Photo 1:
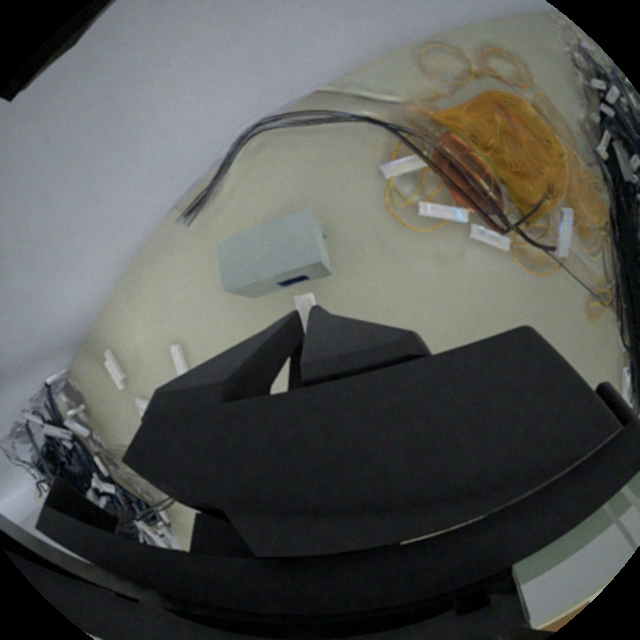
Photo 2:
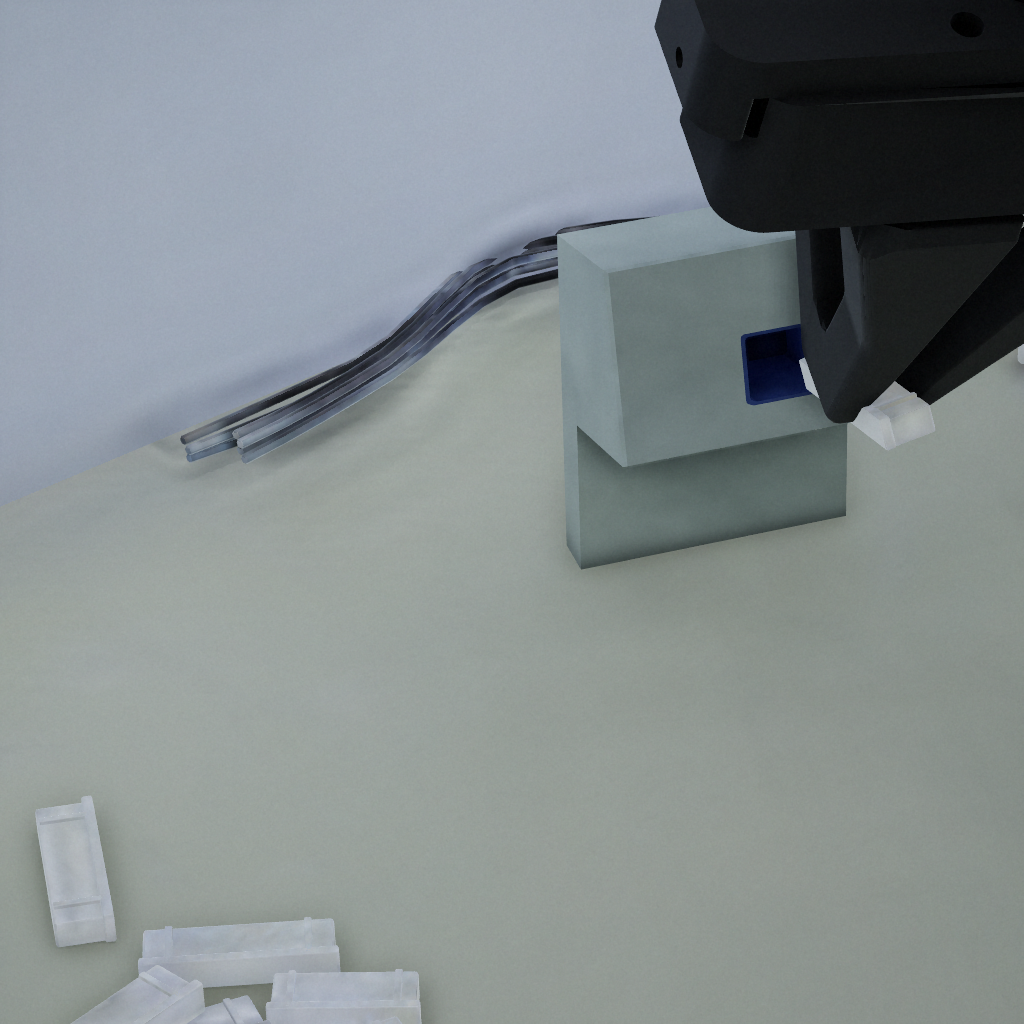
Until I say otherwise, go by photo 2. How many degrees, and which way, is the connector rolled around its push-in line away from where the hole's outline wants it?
10° counterclockwise.
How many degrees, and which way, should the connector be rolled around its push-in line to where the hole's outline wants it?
10° clockwise.
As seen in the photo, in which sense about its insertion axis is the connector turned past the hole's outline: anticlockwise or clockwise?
anticlockwise
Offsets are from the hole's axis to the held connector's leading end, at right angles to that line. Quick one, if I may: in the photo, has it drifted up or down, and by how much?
Up, 1.2 mm
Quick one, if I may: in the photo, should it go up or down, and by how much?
Down, 1.2 mm
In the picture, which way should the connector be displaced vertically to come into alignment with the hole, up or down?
Down
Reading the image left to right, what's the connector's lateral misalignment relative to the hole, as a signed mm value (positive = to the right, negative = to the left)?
+3.0 mm
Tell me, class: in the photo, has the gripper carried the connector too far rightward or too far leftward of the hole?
It has carried it too far rightward.
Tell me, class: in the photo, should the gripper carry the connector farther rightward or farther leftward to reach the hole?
It should carry it farther leftward.
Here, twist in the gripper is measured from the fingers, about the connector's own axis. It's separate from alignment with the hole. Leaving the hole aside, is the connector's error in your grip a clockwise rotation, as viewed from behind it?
No
